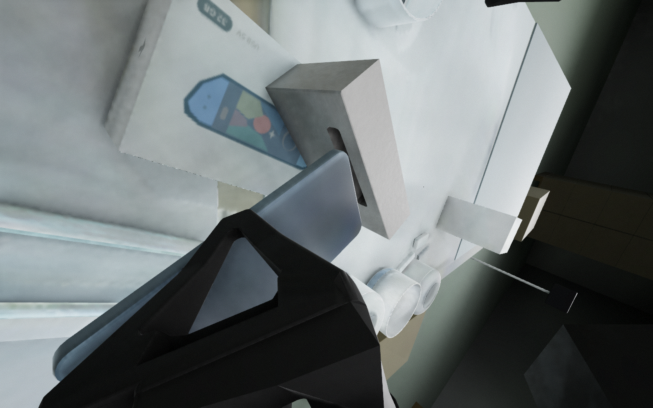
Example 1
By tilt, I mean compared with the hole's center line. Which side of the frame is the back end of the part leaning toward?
Left
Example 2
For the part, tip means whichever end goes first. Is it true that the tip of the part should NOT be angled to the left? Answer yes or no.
no
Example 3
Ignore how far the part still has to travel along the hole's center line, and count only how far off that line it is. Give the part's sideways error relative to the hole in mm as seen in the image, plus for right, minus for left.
+11.3 mm
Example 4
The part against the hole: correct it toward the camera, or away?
away
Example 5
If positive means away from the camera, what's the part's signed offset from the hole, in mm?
-6.8 mm
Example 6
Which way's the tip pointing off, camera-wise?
Away from the camera.
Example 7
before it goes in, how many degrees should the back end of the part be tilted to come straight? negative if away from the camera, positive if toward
-8°
